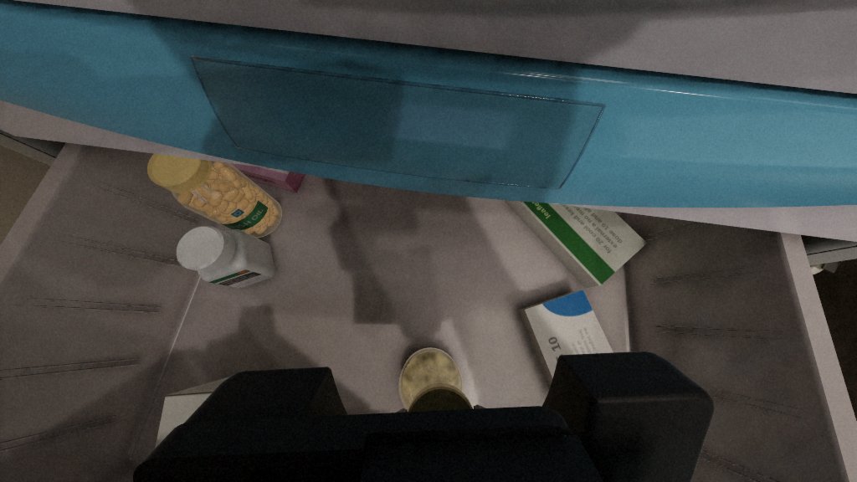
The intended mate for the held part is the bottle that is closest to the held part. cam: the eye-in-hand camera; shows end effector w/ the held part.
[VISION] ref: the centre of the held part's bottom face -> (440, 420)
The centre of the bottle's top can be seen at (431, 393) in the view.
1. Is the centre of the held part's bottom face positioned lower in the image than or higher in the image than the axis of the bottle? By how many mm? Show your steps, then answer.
Leading end at (440, 420), bottle at (431, 393)
Gap along the axis ≈ 28.8 mm
Pushed straight on, it lands at (438, 404)
Its miss has a component of 11.3 px down in the image
Scale that way ≈ 1.74 px/mm
Offset = 11.3 / 1.74 = 6.5 mm
Final answer: Lower, 6.5 mm
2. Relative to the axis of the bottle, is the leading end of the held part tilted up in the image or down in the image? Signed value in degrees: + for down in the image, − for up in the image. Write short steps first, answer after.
Leading end at (440, 420)
10 mm back along its center line: (441, 427)
If it were straight, that would be at (441, 427)
The difference has a component of 0.2 px up in the image
At about 2.3 px/mm, that's 0.2 / 2.3 = 0.1 mm
Its tail end leans asin(0.1 / 10) = 1° that way, so its leading end points down in the image
Final answer: 1
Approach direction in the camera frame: [-0.01, 0.29, 0.96]
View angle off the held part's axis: 17°
